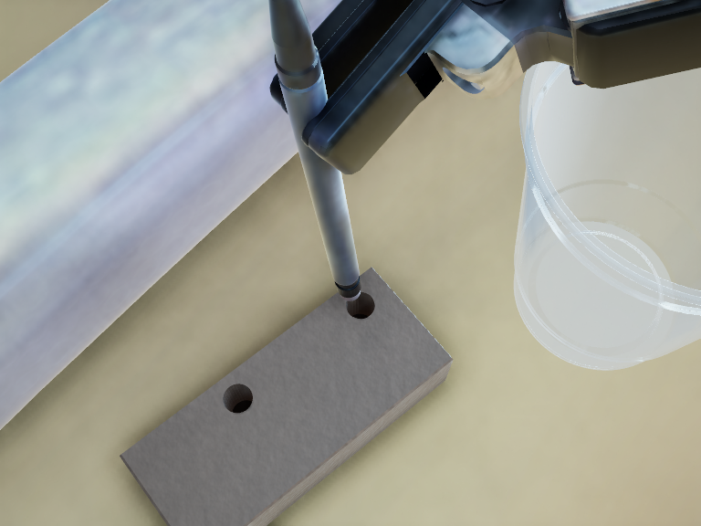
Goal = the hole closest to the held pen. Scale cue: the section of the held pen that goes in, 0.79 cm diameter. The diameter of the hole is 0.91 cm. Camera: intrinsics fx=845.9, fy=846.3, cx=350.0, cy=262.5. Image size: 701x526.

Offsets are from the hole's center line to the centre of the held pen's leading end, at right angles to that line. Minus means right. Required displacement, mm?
-3.2 mm
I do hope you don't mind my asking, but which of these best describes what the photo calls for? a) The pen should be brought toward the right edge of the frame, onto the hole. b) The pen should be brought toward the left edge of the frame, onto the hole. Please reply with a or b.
a
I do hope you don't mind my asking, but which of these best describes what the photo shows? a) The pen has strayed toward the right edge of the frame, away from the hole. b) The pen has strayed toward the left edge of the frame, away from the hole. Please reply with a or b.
b
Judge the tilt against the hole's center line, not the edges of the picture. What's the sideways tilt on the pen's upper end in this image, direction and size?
Left, 4°
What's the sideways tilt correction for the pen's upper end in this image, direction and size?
Right, 4°
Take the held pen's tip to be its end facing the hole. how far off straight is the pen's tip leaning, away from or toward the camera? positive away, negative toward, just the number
+2°
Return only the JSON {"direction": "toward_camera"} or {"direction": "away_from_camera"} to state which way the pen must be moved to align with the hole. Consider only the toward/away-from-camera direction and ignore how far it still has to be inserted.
{"direction": "toward_camera"}
